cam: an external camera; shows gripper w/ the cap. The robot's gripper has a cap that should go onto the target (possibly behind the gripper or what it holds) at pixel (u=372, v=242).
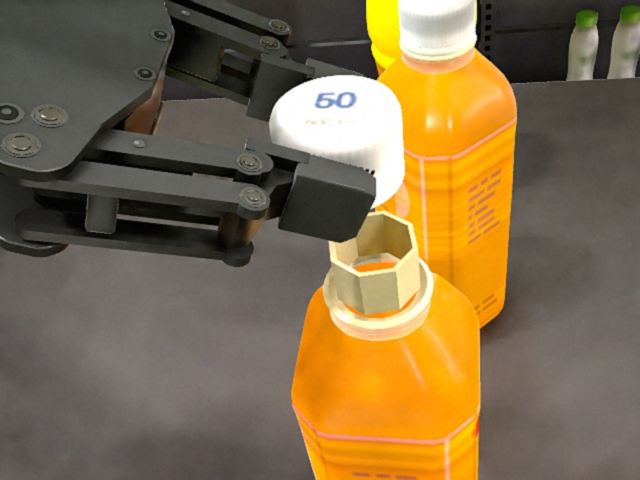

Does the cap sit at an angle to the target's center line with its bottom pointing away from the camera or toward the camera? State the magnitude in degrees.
Toward, 1°
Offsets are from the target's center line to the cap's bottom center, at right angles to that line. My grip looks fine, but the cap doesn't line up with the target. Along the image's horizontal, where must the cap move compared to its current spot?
To the right of it.
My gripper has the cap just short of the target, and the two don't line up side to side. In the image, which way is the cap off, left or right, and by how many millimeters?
Left, 5.5 mm
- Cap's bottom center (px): x=342, y=174
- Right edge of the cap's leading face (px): x=404, y=166
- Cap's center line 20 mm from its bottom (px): x=334, y=110
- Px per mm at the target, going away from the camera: 2.5
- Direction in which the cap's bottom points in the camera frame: [0.12, 0.71, 0.70]
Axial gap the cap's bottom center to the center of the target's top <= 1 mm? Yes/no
No
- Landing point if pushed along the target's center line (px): x=353, y=244
